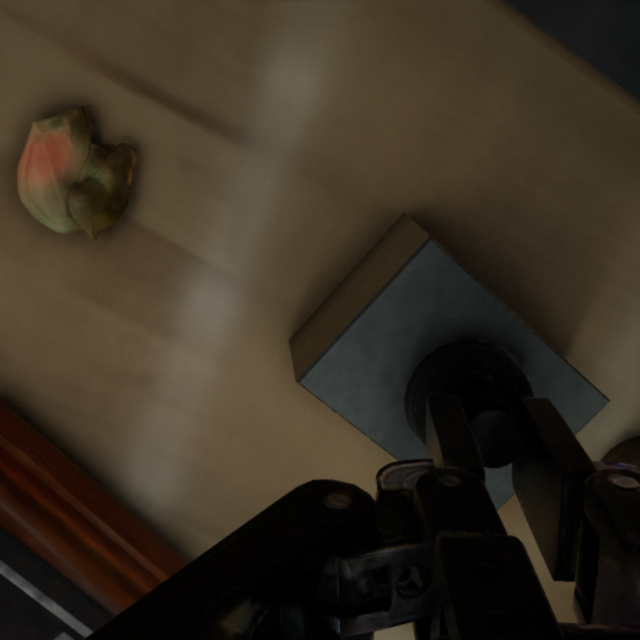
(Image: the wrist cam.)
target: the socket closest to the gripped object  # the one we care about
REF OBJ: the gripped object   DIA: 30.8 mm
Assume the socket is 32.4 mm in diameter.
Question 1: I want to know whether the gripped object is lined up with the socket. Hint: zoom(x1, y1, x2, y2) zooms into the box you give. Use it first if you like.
zoom(320, 290, 610, 580)
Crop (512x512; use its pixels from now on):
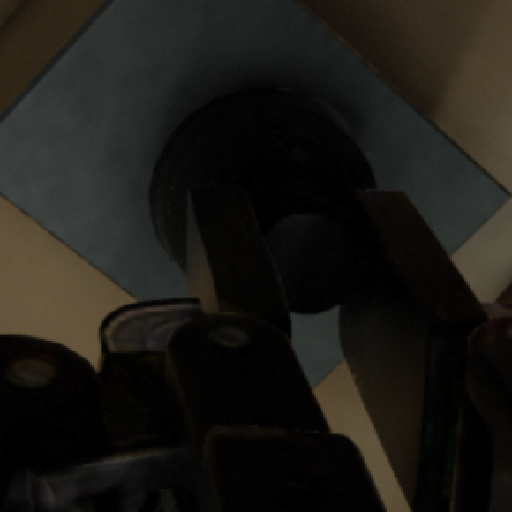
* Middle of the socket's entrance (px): [258, 191]
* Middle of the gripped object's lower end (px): [260, 194]
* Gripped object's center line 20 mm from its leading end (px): [285, 231]
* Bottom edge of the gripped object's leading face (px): [256, 300]
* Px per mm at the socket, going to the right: 6.7
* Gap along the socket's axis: 4.0 mm
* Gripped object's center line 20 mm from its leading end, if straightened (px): [304, 261]
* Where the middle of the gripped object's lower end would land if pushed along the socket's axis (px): [252, 183]
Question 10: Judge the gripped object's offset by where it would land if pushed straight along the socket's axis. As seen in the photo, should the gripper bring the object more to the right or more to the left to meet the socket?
It should bring it more to the right.
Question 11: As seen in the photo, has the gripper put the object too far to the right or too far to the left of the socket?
It has put it too far to the left.
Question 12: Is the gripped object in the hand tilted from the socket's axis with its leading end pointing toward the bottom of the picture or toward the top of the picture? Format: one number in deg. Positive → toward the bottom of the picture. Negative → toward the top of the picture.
12
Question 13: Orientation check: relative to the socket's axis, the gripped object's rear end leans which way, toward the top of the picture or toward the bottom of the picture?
Up
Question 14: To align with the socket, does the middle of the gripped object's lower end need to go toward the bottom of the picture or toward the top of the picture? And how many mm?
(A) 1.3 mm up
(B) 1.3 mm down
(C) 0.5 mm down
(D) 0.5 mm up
B
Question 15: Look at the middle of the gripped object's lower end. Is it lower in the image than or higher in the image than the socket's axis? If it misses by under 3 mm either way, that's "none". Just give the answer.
none
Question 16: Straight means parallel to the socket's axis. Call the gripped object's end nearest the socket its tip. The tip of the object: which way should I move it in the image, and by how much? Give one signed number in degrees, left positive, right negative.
7°
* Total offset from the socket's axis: 1.7 mm
